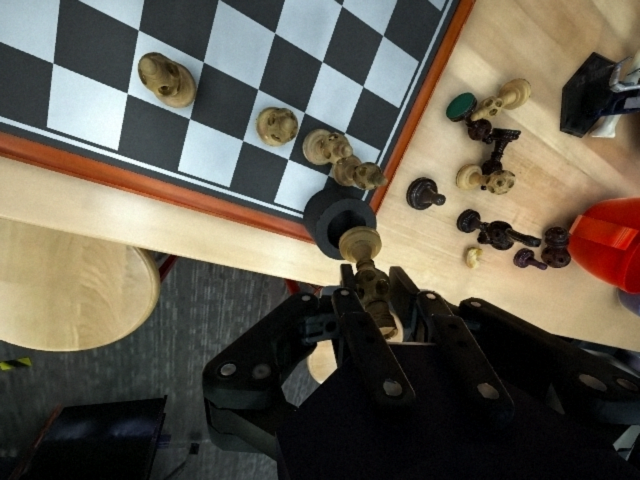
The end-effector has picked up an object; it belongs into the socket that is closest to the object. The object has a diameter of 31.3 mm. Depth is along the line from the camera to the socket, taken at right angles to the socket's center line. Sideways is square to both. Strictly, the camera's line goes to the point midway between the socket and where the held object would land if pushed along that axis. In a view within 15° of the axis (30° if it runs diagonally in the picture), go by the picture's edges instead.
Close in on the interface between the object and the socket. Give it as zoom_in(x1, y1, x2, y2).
zoom_in(280, 130, 480, 330)
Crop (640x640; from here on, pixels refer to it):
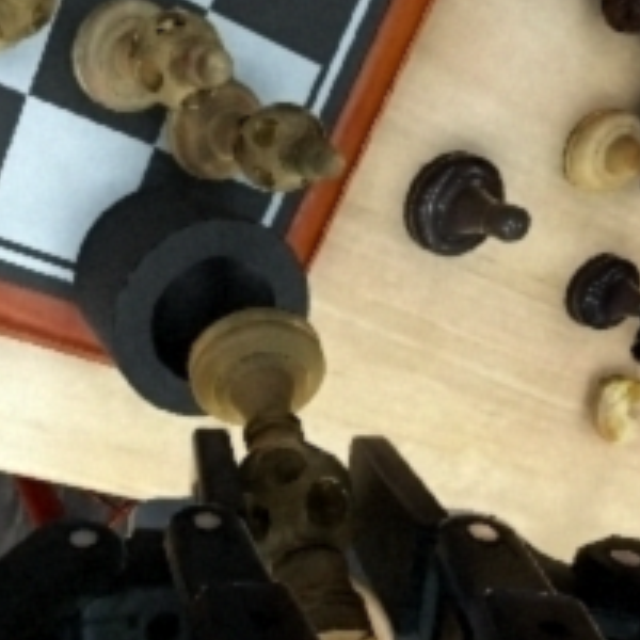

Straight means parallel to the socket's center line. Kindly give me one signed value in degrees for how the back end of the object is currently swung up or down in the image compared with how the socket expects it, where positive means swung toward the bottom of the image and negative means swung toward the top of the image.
+22.3°
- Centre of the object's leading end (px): (253, 355)
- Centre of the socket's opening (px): (214, 322)
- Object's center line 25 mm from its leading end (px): (274, 433)
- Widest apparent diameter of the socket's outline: 135 px
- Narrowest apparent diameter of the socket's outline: 116 px
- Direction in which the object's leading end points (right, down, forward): [-0.07, -0.66, 0.75]
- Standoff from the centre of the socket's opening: 24.9 mm
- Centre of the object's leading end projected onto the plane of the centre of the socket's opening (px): (213, 320)
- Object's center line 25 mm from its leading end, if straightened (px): (303, 400)
